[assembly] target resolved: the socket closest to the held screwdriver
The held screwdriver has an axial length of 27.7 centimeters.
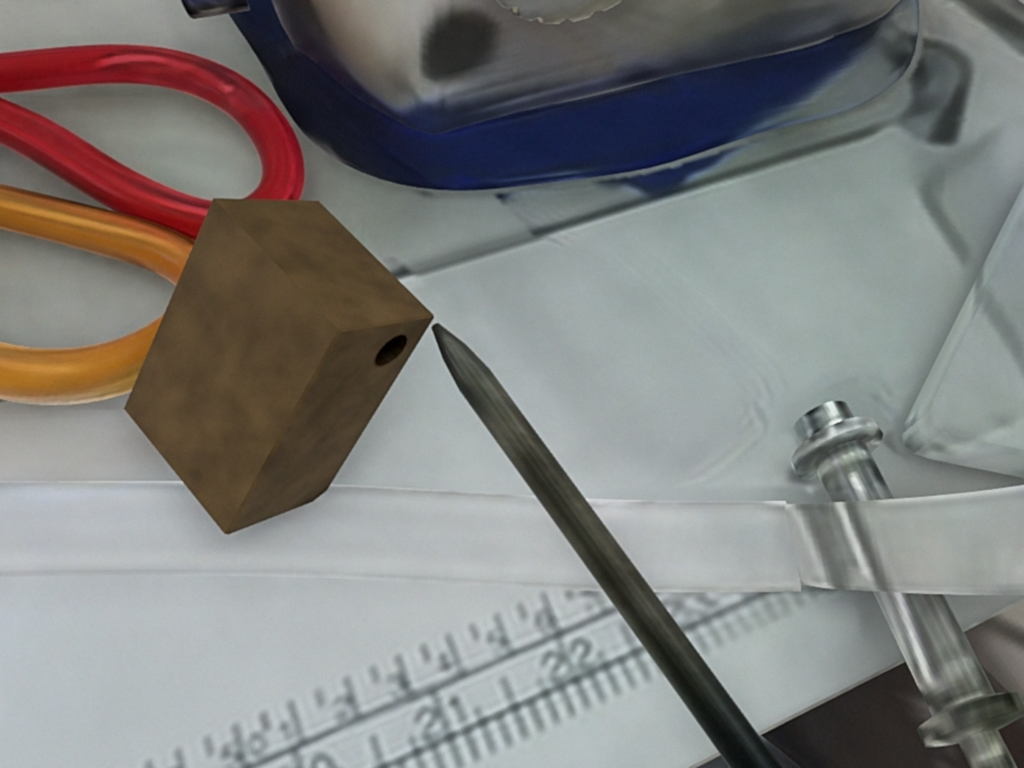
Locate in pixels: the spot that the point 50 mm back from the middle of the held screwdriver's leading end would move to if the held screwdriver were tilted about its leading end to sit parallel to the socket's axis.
[643, 532]

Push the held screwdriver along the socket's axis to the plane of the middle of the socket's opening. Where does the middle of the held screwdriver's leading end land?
[426, 317]

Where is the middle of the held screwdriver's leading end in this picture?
[434, 324]

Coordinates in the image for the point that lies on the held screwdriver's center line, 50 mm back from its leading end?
[605, 566]

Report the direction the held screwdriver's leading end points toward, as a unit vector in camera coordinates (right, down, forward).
[-0.57, -0.79, 0.23]

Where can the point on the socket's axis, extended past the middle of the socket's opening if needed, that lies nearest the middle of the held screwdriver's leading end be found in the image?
[398, 358]

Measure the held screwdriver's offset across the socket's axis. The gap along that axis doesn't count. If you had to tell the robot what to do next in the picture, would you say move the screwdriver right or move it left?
I'd say move it left.

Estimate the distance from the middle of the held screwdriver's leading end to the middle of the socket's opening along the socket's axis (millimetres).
2 mm

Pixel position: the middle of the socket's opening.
[391, 350]

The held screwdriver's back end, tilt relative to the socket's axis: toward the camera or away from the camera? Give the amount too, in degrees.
Away, 3.8°
